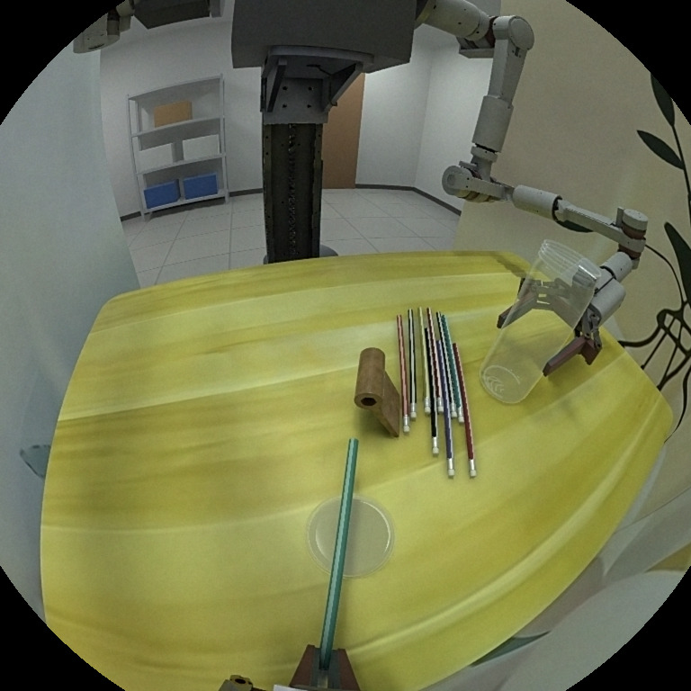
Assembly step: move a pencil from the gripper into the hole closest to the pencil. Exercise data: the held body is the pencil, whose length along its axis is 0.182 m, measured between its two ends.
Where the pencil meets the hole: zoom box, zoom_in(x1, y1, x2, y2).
zoom_in(320, 390, 430, 500)
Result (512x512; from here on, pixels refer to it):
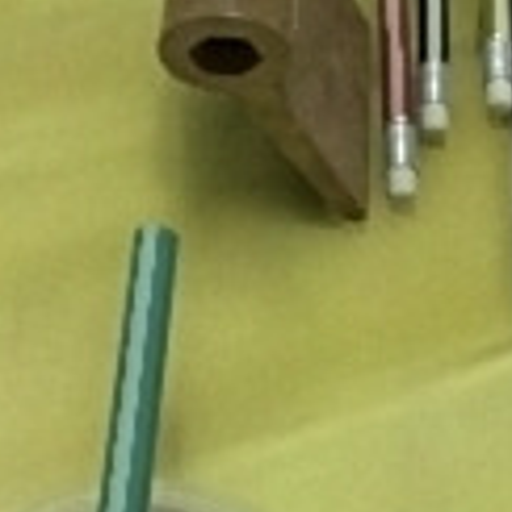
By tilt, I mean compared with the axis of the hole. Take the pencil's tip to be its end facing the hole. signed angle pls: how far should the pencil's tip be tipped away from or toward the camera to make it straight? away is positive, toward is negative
-3°
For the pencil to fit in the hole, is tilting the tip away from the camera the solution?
No
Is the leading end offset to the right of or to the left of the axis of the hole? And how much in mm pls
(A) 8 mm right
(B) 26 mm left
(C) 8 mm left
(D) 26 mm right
C
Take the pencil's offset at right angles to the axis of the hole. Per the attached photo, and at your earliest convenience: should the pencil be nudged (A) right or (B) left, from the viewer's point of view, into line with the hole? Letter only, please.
A
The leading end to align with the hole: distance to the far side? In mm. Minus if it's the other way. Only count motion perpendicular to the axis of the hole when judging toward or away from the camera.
-8
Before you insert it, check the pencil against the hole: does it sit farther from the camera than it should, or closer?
Farther
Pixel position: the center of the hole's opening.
[225, 56]
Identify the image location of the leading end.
[156, 236]
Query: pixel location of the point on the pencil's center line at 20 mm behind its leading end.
[144, 343]
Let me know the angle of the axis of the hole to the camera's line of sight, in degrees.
55
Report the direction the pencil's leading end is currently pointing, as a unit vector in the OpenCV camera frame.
[0.11, -0.64, 0.76]
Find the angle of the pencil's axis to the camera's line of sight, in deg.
60
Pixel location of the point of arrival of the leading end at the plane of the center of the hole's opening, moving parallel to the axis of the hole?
[176, 78]
